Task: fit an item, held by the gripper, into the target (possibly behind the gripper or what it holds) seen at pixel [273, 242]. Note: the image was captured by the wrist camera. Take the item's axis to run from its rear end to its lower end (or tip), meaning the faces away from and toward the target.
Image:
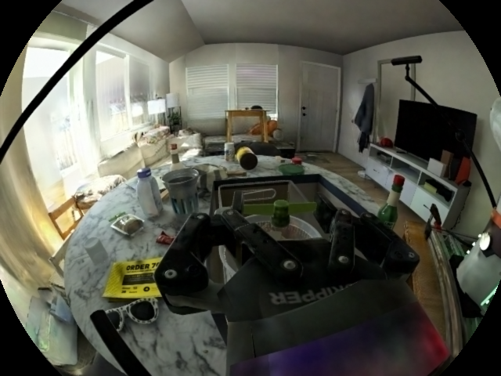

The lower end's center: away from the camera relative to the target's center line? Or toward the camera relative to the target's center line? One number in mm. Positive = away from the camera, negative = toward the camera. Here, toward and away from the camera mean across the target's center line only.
-12

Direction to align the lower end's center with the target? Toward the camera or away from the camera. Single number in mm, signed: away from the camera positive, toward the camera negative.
12

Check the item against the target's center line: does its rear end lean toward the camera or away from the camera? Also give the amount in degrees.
0.6° toward

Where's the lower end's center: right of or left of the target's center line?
right

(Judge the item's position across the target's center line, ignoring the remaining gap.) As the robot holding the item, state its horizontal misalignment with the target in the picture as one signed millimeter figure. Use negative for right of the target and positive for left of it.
-5 mm
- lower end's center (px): [279, 223]
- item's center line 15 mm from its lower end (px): [281, 209]
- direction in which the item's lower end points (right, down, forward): [0.01, 0.90, 0.44]
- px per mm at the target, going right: 0.9
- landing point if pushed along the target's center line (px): [276, 250]
